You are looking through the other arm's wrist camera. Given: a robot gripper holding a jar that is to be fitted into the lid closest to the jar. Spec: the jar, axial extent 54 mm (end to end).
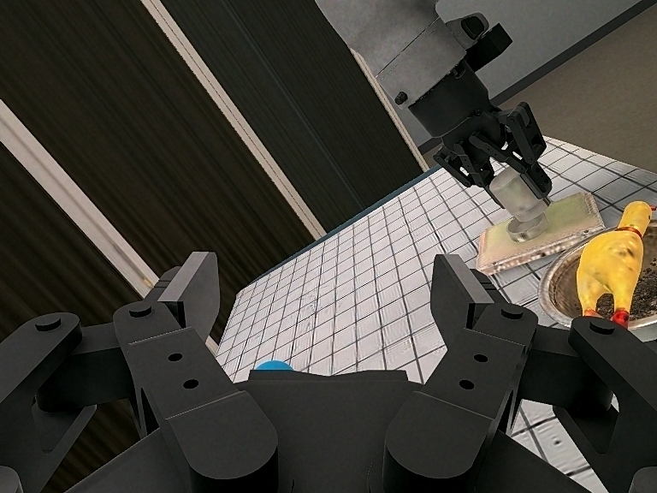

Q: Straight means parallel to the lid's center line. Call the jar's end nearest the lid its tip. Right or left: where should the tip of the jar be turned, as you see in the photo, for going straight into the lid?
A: left
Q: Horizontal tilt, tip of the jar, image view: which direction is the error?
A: Right
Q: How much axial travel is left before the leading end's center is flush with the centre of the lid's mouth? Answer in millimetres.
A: 15 mm
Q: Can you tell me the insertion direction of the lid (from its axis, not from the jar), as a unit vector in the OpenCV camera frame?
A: [0.56, 0.77, 0.30]
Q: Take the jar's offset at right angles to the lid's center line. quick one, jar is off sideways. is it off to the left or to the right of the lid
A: to the right
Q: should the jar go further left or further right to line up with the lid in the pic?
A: further left
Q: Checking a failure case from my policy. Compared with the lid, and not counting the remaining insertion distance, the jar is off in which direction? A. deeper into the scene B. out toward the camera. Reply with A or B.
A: B
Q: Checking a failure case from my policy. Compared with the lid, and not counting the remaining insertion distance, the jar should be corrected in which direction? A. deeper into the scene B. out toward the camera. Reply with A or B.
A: A
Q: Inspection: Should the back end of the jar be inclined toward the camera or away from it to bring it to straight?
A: The back end should be inclined 2.8° toward the camera.
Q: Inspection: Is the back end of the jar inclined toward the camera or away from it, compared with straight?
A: The back end is inclined 2.8° away from the camera.
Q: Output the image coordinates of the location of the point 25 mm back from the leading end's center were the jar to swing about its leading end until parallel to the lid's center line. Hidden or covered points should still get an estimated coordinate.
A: [524, 192]
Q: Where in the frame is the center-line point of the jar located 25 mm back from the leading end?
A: [521, 193]
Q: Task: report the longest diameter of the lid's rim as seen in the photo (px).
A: 38
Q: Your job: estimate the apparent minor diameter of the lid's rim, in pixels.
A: 16
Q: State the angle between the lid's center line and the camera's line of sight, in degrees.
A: 62.9
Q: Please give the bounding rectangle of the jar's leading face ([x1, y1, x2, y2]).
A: [518, 197, 551, 221]
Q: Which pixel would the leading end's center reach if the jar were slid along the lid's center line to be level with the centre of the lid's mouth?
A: [539, 219]
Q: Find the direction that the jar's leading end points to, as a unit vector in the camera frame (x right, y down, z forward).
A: [0.68, 0.71, 0.19]
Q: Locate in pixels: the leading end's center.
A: [534, 209]
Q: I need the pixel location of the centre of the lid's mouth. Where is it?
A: [524, 221]
